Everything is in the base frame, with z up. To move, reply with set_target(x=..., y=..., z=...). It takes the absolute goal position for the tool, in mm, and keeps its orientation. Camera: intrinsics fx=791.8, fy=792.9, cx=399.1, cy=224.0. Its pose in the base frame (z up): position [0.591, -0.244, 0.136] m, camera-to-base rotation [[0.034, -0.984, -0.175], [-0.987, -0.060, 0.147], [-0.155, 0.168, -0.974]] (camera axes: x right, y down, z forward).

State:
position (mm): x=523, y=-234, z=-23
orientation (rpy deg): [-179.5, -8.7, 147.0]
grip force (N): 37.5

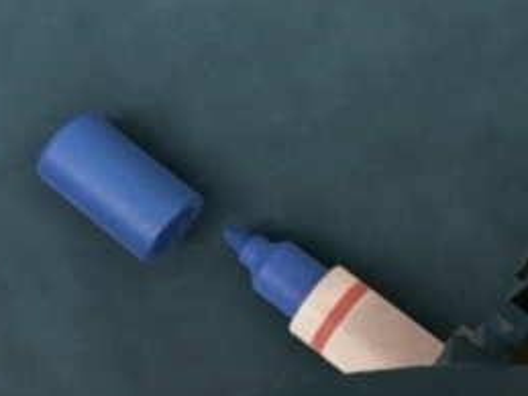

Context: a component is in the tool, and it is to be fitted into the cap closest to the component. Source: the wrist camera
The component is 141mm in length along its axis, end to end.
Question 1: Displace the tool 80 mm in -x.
set_target(x=443, y=-234, z=-23)
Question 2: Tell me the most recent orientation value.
[-179.5, -8.7, 147.0]
